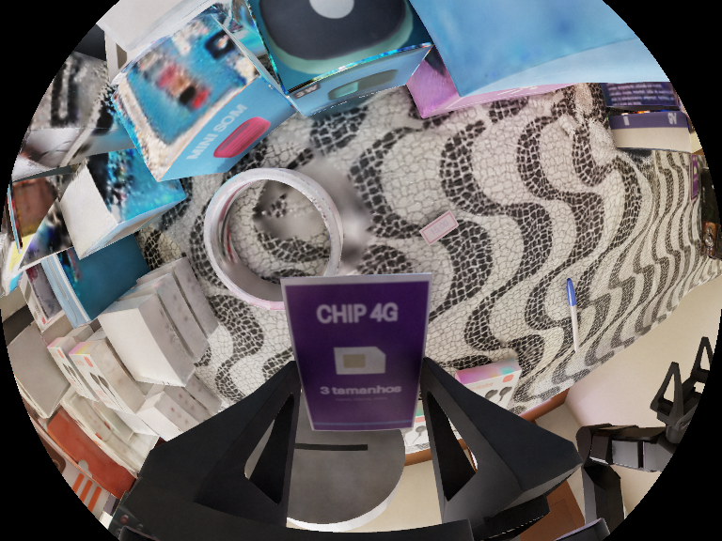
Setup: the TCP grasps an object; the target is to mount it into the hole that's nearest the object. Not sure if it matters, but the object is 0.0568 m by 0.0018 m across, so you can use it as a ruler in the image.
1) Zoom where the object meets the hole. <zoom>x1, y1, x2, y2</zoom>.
<zoom>240, 251, 530, 541</zoom>
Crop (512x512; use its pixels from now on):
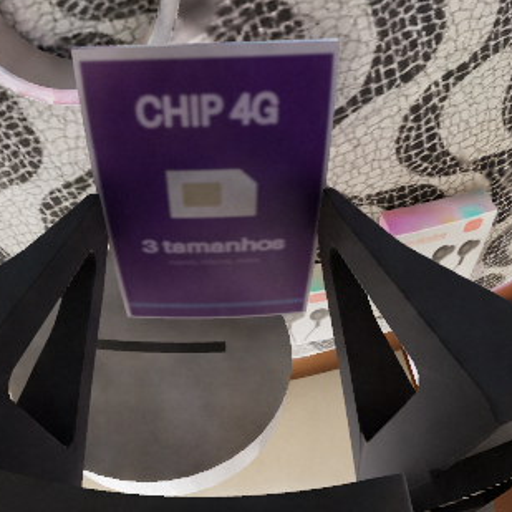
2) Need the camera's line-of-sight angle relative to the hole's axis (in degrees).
28 deg
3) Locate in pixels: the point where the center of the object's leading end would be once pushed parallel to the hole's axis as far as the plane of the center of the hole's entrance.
[218, 351]
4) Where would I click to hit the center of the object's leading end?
[216, 316]
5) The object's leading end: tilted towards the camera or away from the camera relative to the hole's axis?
Towards
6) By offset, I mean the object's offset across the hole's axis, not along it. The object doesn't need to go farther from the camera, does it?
Yes, it does.
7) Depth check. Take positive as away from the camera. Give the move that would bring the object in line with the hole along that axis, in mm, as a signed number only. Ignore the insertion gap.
+7.1
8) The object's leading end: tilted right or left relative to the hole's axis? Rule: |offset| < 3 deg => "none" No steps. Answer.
none
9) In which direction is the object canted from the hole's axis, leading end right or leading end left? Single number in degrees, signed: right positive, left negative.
-1
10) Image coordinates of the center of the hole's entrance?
[144, 346]
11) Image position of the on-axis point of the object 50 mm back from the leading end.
[211, 201]
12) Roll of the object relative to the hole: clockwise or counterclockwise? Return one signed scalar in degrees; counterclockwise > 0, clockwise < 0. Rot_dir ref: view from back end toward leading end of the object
0
